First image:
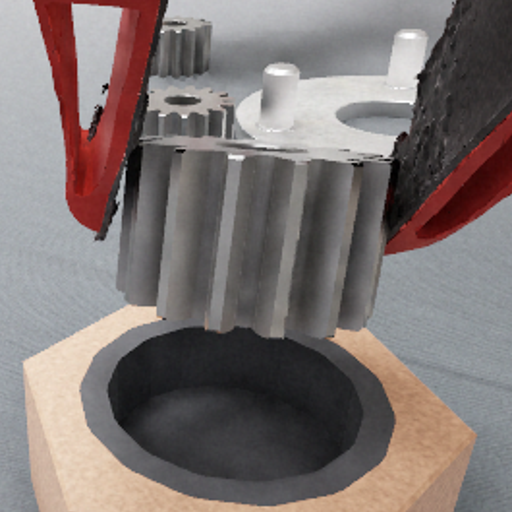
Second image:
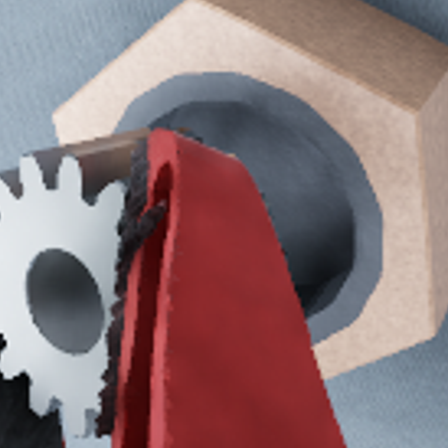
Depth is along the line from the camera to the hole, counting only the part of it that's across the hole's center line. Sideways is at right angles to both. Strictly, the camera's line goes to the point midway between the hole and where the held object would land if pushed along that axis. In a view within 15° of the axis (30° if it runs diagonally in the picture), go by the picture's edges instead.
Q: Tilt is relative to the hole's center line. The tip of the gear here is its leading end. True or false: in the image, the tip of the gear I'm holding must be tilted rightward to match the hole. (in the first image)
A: True

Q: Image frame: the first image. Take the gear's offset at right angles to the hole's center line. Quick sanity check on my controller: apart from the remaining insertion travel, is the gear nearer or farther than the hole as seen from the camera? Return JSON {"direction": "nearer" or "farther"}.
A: {"direction": "farther"}

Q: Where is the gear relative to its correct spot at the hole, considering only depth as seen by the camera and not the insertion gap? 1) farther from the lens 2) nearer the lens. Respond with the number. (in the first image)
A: 1

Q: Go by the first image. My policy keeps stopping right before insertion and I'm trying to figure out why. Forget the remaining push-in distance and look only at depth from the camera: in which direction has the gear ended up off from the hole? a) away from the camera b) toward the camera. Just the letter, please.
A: a

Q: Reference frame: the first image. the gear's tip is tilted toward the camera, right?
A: yes
